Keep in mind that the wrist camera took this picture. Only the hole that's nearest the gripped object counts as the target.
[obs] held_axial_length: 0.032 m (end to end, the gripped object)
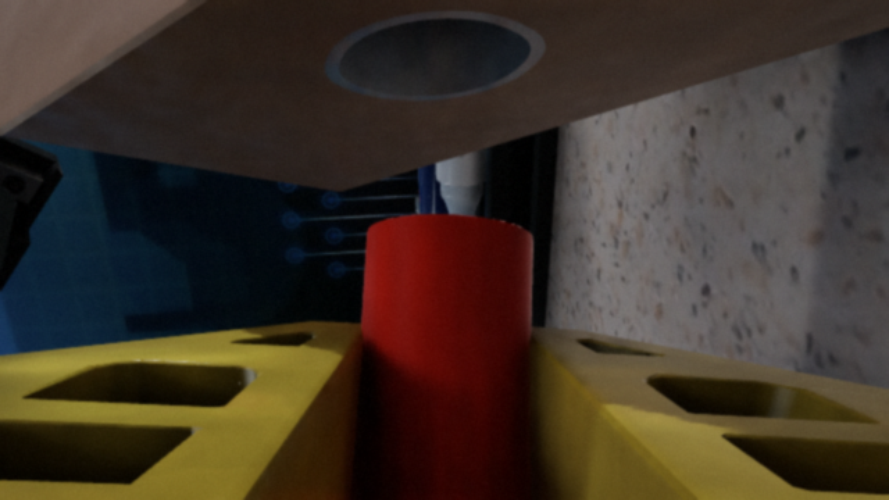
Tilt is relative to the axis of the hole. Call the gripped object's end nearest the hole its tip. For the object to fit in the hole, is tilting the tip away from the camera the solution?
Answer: No
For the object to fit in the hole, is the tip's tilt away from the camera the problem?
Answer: Yes
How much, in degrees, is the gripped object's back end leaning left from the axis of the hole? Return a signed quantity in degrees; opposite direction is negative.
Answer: 7.1
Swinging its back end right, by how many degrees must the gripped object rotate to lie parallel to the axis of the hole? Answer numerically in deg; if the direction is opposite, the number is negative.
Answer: 7.1
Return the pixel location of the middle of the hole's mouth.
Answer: [434, 62]
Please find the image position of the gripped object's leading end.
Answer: [450, 235]
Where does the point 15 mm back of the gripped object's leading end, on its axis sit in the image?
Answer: [443, 397]
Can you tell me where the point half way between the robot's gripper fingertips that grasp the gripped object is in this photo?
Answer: [447, 357]
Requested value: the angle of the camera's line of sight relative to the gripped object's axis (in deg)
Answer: 76.3
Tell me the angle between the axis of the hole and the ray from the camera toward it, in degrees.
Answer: 66.9
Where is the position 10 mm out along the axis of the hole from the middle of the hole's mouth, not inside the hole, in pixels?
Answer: [442, 162]
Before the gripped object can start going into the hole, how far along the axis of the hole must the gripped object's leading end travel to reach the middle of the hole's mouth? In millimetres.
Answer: 16.9 mm
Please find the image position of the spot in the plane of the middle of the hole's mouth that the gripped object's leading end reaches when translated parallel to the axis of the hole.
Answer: [435, 64]
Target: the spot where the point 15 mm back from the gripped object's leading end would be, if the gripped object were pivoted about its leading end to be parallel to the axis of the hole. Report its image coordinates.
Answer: [463, 397]
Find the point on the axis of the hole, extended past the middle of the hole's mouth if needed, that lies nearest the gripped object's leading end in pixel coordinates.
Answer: [448, 234]
